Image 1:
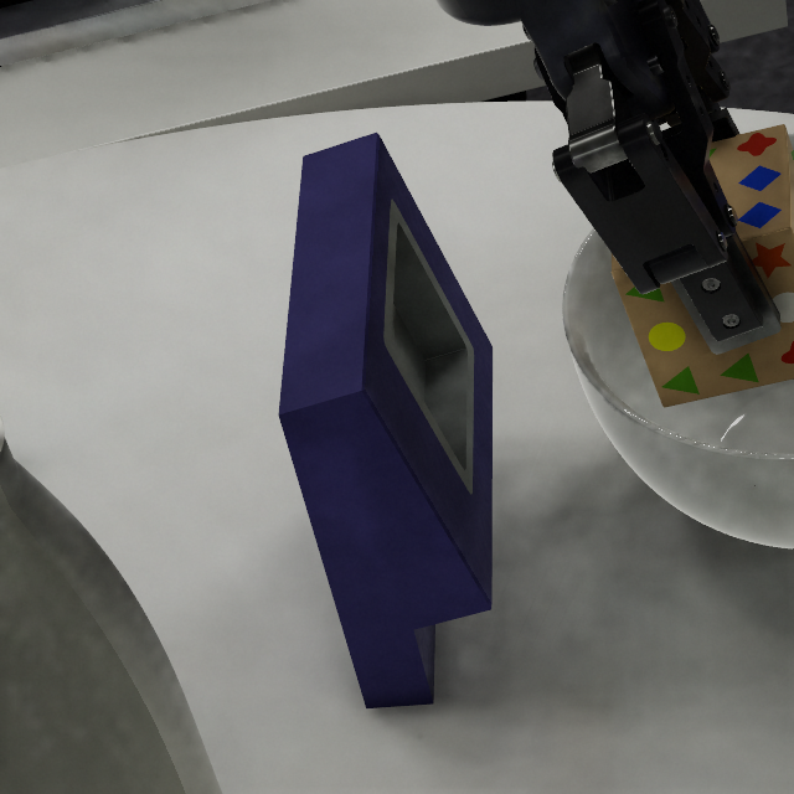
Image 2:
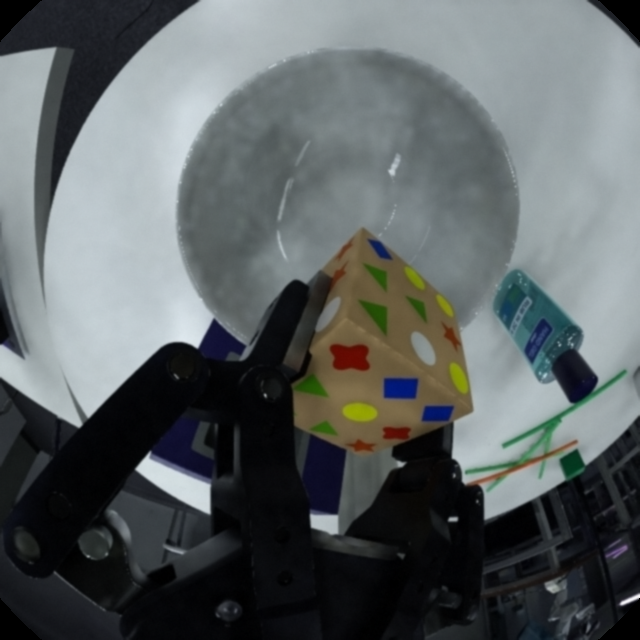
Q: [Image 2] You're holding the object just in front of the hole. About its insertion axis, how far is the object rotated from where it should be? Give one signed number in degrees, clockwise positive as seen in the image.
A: +3.7°
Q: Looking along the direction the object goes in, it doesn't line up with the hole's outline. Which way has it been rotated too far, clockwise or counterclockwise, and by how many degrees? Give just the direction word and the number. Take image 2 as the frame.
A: clockwise 3.7
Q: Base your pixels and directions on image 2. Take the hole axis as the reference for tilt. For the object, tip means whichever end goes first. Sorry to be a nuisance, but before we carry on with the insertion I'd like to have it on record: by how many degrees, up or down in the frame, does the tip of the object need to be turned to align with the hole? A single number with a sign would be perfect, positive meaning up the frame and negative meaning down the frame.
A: +3.1°
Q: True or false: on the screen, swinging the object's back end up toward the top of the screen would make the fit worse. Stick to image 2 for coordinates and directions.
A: True
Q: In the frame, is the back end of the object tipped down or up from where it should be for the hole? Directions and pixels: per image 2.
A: up
